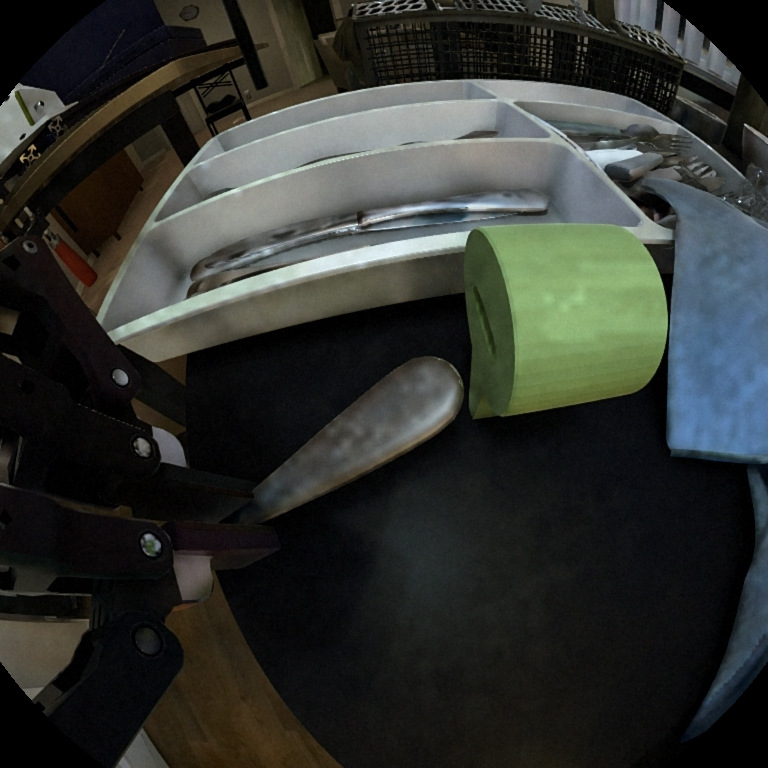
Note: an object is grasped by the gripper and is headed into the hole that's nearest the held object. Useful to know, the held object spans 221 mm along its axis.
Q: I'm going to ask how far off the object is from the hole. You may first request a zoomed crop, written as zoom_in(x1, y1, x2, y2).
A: zoom_in(180, 230, 520, 570)
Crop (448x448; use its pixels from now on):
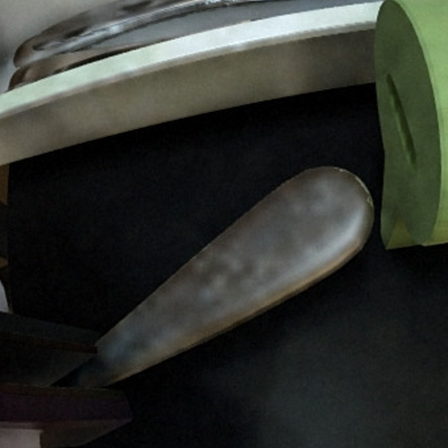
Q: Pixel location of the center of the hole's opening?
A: (401, 121)
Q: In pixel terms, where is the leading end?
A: (364, 185)
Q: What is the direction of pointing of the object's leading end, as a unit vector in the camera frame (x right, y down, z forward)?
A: [0.81, -0.57, -0.14]
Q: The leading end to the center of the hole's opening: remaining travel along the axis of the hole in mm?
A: 8.2 mm
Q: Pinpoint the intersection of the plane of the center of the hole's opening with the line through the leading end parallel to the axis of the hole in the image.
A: (406, 179)
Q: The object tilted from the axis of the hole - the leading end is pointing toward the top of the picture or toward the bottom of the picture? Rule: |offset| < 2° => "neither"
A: Up
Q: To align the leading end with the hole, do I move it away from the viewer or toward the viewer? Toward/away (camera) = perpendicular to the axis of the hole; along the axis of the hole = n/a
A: Toward
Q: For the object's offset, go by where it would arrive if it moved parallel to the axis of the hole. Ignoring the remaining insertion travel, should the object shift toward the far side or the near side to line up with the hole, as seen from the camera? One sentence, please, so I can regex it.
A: It should shift toward the near side.
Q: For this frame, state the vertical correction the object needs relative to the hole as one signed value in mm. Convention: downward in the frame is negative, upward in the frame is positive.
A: +10.8 mm
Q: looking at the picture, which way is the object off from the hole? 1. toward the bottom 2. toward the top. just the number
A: 1
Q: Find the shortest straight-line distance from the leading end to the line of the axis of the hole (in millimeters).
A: 11.0
